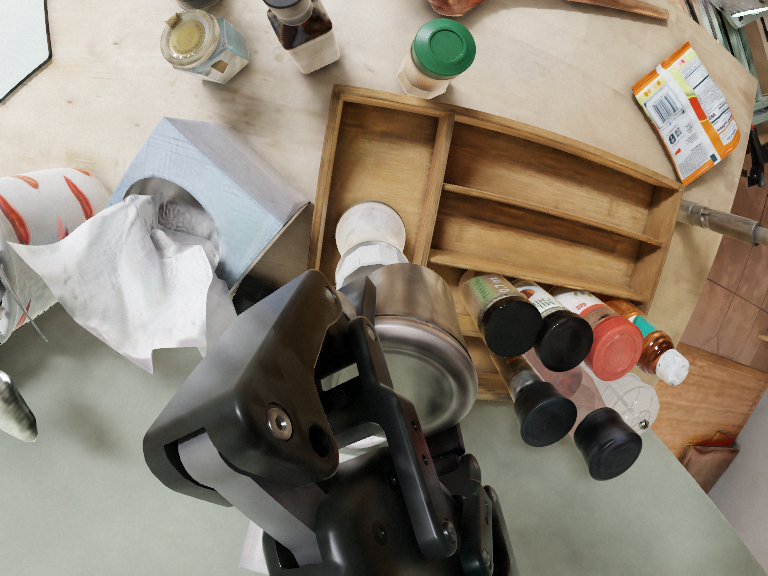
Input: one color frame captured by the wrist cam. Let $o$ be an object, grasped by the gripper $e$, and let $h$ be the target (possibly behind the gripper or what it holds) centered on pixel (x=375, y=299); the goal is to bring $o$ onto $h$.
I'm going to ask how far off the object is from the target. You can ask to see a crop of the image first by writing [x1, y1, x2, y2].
[280, 230, 530, 480]
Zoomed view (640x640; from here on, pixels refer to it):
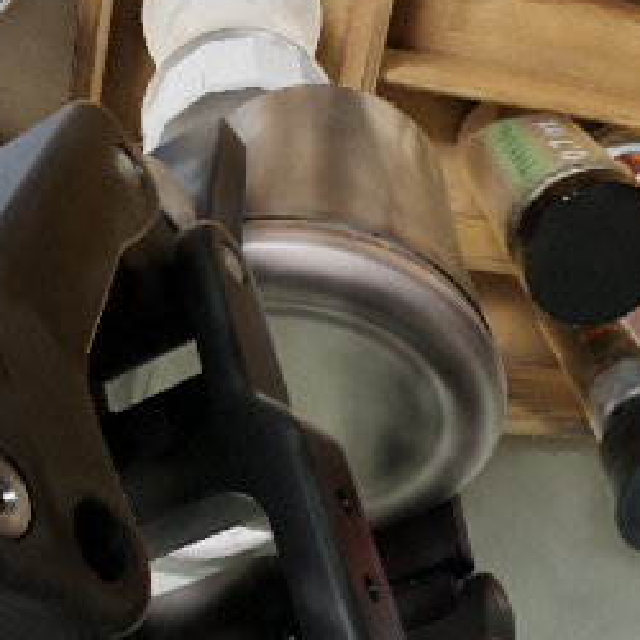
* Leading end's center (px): [322, 190]
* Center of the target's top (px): [244, 179]
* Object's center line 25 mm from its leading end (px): [311, 271]
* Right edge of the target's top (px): [346, 161]
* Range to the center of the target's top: 20.6 cm
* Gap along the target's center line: 12 mm
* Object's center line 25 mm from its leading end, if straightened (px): [336, 244]
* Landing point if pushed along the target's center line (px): [316, 169]
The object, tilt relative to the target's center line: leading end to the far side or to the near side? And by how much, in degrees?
11.3 degrees to the near side
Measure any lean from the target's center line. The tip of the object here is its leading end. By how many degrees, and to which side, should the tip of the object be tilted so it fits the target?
11.9° to the left
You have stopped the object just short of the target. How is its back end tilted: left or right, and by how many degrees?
Left, 11.9°
